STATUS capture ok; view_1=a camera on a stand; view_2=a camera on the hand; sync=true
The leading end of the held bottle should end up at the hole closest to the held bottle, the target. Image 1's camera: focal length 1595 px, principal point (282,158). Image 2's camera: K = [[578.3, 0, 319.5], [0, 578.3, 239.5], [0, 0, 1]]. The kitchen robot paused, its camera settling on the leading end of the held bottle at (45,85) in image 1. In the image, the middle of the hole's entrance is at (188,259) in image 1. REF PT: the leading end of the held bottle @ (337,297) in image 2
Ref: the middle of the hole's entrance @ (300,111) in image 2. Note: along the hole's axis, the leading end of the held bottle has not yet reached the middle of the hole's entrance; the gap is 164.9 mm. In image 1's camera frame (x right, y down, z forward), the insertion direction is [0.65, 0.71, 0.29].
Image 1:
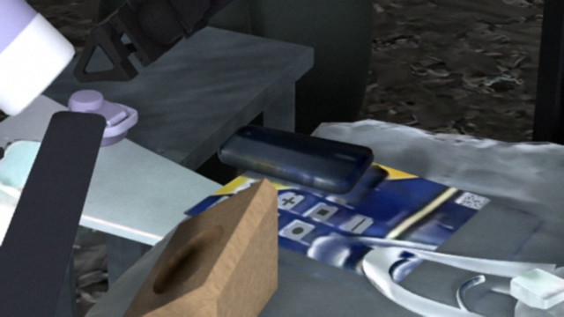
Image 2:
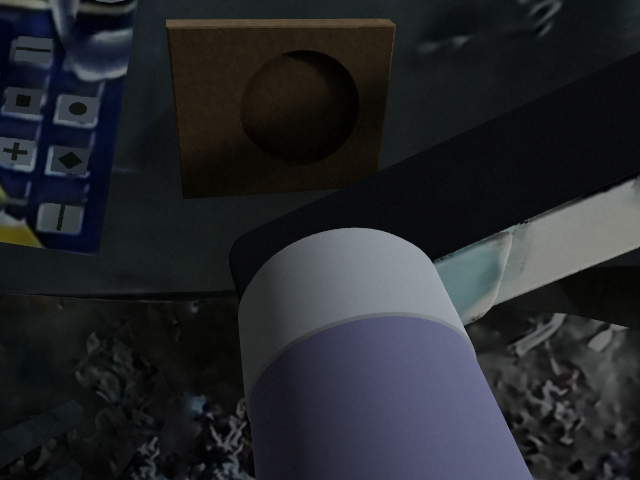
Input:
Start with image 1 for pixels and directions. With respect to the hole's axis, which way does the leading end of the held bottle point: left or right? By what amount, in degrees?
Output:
Right, 3°
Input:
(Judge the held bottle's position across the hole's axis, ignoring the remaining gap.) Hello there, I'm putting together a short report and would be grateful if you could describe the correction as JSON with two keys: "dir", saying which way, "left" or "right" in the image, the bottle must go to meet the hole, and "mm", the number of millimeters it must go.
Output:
{"dir": "left", "mm": 13}
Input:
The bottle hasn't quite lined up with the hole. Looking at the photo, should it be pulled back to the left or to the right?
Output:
It should be pulled back to the left.
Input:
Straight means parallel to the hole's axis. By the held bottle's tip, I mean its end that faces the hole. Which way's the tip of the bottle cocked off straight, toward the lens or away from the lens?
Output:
Toward
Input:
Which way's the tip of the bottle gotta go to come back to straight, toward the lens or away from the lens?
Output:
Away
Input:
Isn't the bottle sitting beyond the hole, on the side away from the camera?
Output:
Yes
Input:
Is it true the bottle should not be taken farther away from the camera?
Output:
Yes
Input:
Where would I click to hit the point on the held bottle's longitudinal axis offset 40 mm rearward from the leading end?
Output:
(4,46)
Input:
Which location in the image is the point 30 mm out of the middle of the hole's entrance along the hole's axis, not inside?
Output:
(161,231)
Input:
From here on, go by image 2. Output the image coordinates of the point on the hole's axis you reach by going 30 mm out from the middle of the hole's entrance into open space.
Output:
(311,132)
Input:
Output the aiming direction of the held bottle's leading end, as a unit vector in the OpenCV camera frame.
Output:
[-0.18, -0.65, 0.74]
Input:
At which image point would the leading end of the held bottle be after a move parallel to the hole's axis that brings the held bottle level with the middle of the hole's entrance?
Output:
(269,112)
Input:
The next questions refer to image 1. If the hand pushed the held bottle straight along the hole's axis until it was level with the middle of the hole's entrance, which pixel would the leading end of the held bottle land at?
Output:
(197,243)
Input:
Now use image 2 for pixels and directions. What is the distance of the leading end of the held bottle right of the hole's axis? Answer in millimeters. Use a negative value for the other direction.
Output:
-17
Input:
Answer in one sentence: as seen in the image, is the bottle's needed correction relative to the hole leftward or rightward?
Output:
Its needed correction is rightward.
